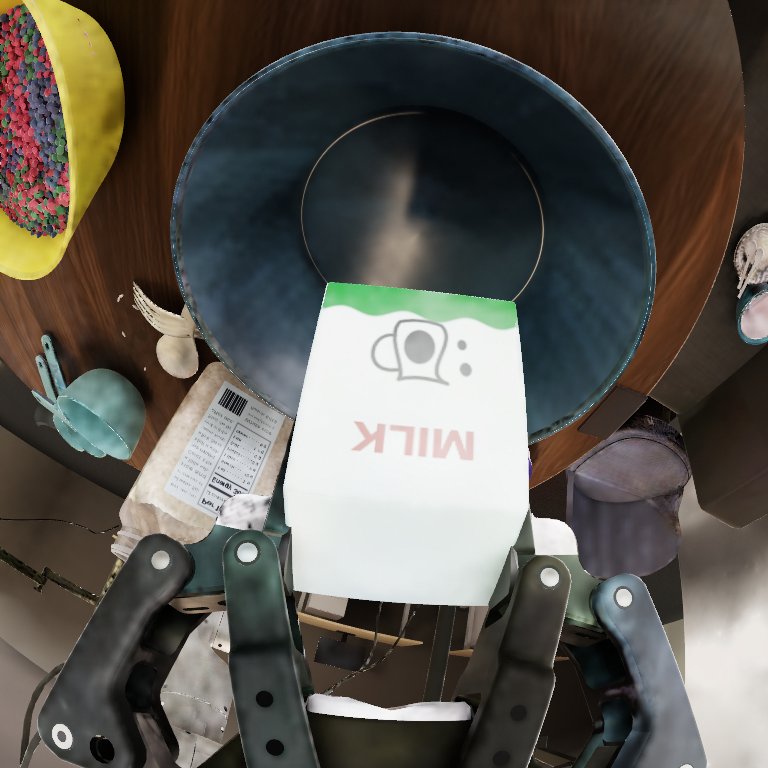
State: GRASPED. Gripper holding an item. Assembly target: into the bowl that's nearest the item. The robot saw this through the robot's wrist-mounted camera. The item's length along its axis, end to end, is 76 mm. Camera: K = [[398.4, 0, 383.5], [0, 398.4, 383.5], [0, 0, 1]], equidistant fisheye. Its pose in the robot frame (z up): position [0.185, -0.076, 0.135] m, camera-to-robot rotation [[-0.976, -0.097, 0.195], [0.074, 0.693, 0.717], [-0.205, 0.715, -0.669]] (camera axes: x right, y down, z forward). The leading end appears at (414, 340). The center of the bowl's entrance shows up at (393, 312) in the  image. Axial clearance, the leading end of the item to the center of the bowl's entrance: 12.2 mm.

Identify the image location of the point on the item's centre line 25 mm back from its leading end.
(408, 415)
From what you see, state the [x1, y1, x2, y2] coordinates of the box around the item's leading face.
[327, 280, 516, 385]
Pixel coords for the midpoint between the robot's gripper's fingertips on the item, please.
(406, 433)
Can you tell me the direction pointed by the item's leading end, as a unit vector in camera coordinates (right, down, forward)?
[0.10, -0.89, 0.44]
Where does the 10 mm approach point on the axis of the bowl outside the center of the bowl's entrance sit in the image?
(387, 331)
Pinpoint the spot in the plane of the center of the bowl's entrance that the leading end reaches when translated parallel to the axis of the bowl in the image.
(419, 317)
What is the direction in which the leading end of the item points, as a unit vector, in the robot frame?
[0.07, -0.29, -0.95]
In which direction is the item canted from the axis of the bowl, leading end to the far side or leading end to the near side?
Near side
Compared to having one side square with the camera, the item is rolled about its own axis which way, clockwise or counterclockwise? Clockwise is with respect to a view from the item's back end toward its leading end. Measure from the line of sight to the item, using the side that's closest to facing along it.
Clockwise
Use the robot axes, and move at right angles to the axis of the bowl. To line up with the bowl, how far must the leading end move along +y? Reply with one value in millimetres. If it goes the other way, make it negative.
-1
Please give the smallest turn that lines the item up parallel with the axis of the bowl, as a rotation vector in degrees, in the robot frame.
[17, 4, 0]
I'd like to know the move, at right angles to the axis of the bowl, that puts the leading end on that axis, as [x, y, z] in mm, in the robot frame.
[8.8, -1.3, 0.0]
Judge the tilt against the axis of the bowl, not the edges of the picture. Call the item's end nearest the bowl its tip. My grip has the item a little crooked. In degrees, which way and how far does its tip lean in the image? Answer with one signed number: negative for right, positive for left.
8°
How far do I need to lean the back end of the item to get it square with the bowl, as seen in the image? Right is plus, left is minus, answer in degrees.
-8°
